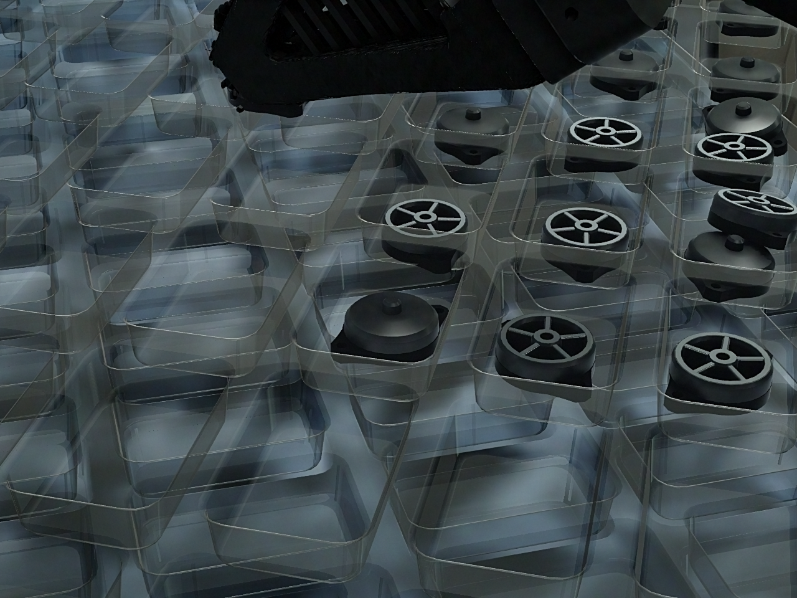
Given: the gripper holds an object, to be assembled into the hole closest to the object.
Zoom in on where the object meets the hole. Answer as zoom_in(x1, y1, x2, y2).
zoom_in(60, 0, 360, 300)
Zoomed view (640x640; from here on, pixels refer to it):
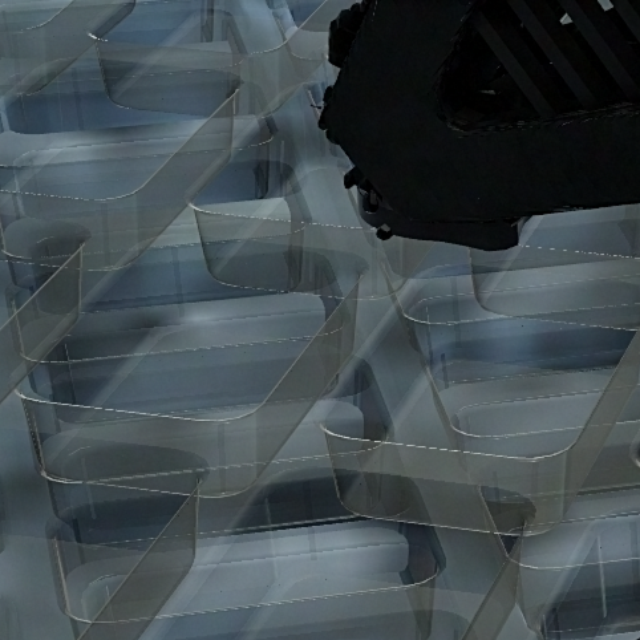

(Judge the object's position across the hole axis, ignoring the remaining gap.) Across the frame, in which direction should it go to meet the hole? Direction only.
right

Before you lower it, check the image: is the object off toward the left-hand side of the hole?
Yes

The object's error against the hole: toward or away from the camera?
Away

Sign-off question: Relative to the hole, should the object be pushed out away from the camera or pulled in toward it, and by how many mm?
In toward the camera, 9.3 mm

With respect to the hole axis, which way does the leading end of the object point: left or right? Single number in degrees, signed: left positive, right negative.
0

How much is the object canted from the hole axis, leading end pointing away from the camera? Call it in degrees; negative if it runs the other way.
0
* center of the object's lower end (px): (448, 204)
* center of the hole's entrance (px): (491, 355)
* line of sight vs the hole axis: 64°
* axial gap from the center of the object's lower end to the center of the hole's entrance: 13.3 mm
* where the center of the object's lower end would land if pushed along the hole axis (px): (452, 318)
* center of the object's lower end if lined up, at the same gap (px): (488, 239)
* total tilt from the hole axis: 0°
